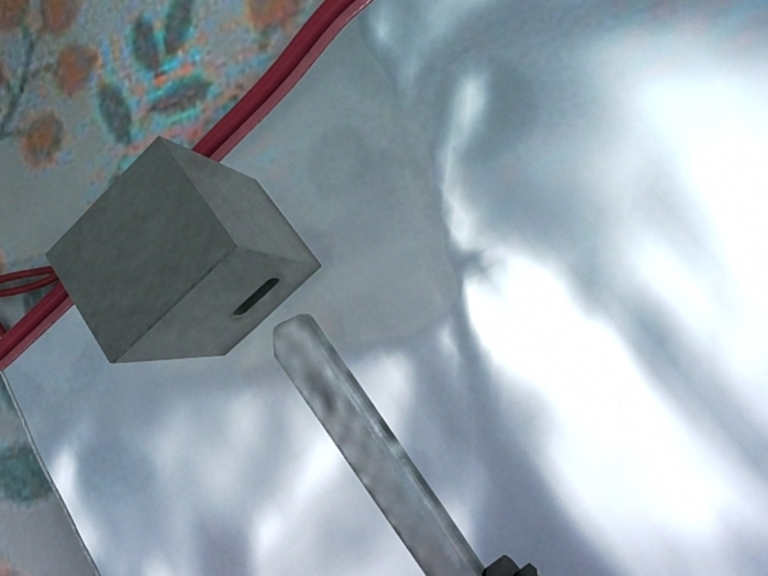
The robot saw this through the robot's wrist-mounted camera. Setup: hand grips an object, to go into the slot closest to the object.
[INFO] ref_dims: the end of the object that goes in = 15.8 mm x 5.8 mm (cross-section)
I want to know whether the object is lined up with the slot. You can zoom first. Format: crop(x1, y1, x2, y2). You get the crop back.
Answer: crop(160, 190, 490, 520)
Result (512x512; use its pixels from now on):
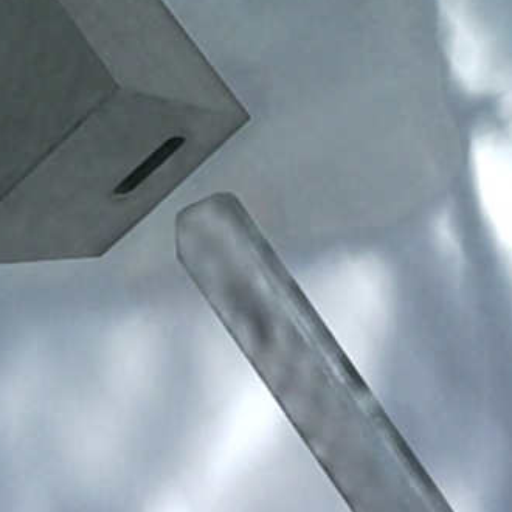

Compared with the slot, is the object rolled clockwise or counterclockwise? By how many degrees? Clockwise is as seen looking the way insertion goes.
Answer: 6° counterclockwise

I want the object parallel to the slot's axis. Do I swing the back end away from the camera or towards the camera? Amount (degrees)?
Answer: 2° towards

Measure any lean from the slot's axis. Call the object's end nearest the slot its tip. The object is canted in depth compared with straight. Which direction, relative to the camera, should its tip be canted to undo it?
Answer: Away from the camera
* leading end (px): (189, 204)
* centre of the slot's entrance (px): (149, 165)
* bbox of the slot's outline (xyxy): [113, 136, 185, 194]
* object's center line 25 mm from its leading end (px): (267, 315)
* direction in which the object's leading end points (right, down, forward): [-0.59, -0.78, 0.23]
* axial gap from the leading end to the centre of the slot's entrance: 10 mm
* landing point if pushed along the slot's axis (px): (160, 162)
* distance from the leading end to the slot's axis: 3 mm
